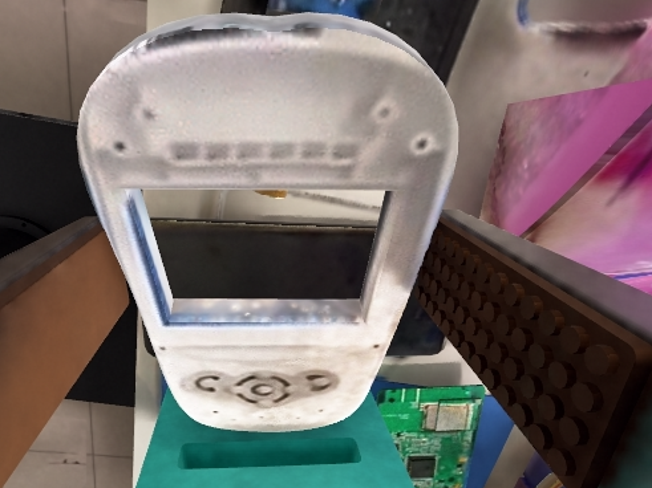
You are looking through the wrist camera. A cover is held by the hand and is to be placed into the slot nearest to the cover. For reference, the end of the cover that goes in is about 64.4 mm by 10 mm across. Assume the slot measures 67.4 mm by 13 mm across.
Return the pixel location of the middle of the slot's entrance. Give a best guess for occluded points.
(269, 452)

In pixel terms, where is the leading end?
(270, 421)

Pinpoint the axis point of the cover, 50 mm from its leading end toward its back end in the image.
(270, 343)

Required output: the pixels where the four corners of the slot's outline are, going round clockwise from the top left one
(181, 443), (354, 437), (363, 463), (175, 469)

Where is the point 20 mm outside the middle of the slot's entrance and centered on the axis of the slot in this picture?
(268, 409)

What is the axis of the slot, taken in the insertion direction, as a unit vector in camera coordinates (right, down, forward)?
[0.03, 0.93, 0.37]

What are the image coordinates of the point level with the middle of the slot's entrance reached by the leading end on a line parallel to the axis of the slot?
(271, 439)

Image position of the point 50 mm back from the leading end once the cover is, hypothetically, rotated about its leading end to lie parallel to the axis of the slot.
(268, 301)

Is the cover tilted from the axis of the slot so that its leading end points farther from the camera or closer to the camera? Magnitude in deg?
farther, 24 deg

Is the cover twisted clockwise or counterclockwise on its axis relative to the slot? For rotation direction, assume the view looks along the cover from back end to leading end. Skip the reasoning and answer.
clockwise

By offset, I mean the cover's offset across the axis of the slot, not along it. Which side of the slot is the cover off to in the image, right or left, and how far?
Right, 0.9 mm

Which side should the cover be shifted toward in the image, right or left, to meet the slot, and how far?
Left, 0.9 mm

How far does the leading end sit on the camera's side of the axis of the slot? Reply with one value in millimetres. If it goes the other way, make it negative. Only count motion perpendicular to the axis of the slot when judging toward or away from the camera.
-6.7

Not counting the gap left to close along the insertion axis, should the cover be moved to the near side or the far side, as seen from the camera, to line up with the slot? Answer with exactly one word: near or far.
near

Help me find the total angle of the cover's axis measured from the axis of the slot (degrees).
24 deg
